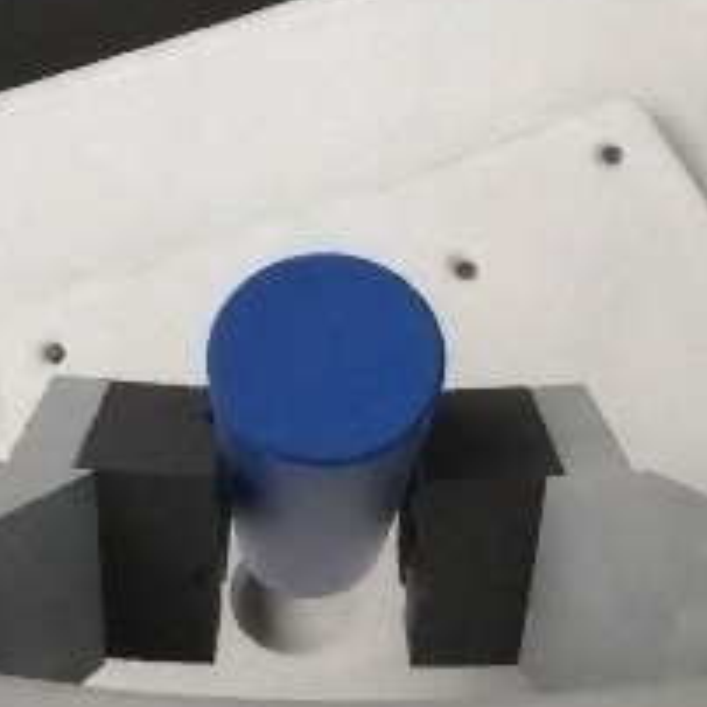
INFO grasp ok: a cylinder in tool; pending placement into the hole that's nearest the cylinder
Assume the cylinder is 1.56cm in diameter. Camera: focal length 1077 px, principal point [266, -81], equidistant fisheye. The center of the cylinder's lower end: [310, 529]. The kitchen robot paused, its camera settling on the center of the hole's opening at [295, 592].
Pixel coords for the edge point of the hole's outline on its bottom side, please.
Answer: [296, 654]
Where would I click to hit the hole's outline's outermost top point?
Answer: [295, 532]
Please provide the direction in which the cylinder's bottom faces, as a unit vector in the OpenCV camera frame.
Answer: [0.01, 0.72, 0.69]
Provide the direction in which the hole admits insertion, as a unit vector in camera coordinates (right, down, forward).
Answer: [0.12, 0.72, 0.68]
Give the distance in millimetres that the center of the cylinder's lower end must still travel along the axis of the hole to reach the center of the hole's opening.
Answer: Unclear when looking along the axis: probably 18 to 34 mm. A look from the side would settle it.
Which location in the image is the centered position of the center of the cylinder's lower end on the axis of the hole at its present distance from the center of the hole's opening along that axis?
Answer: [270, 546]
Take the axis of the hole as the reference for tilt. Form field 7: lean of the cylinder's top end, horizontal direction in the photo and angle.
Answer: Right, 6°
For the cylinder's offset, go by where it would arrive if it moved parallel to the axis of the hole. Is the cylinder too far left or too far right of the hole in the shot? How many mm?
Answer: Right, 4.1 mm
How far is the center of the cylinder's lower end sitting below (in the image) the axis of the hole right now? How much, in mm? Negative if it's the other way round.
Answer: -1.7
